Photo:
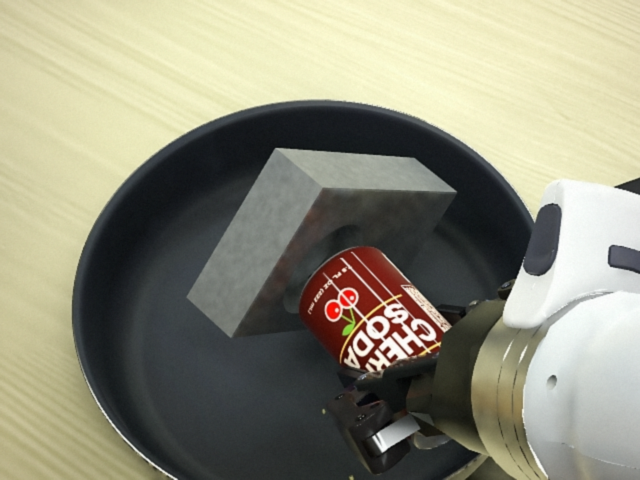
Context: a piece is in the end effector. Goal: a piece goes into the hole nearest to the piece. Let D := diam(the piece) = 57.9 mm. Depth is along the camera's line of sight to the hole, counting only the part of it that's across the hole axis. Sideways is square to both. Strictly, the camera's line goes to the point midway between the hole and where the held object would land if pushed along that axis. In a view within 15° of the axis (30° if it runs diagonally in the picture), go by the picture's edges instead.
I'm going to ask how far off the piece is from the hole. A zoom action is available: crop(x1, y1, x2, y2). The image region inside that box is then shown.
crop(270, 210, 510, 450)
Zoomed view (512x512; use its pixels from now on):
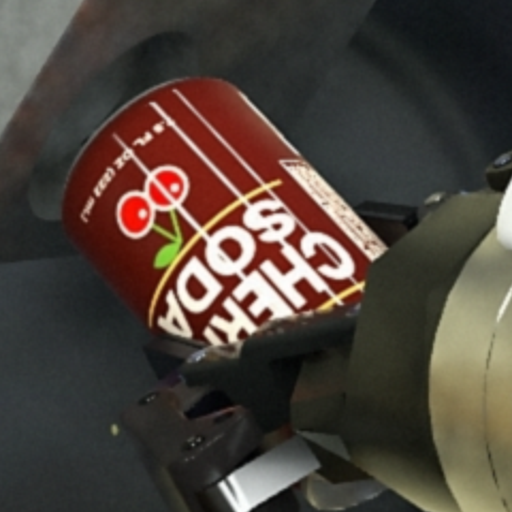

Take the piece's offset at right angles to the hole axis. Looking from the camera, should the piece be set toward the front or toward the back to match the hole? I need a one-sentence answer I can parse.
It should be set toward the front.

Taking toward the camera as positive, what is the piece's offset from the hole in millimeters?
-2.6 mm

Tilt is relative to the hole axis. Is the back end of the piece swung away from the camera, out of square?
No

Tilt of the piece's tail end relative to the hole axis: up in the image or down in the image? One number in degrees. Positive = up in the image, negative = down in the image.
-6
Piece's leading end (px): (141, 152)
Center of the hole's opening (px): (114, 126)
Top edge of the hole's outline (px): (192, 37)
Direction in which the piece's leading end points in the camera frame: [-0.58, -0.64, 0.51]
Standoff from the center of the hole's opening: 9.2 mm
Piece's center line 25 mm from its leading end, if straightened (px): (210, 211)
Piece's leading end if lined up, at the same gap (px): (139, 148)
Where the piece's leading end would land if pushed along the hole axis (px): (116, 130)
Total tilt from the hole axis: 9°
